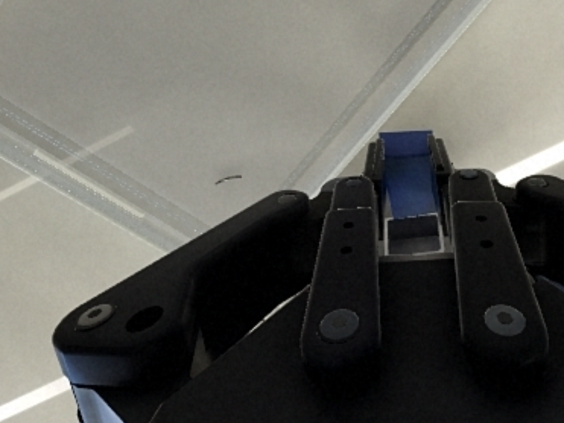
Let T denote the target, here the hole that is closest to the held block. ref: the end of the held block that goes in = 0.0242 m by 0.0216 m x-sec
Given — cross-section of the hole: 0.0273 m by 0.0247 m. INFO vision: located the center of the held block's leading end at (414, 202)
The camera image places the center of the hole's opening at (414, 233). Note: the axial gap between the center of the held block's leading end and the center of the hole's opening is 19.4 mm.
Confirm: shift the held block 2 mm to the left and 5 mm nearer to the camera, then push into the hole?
Not yet. That move goes the wrong way. Move the held block 2 mm to the left and 5 mm further from the camera. Then guide it straight in.

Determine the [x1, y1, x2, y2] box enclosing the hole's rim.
[387, 214, 440, 255]

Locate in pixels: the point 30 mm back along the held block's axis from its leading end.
(406, 138)

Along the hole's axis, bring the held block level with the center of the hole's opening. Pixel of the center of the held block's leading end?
(418, 240)
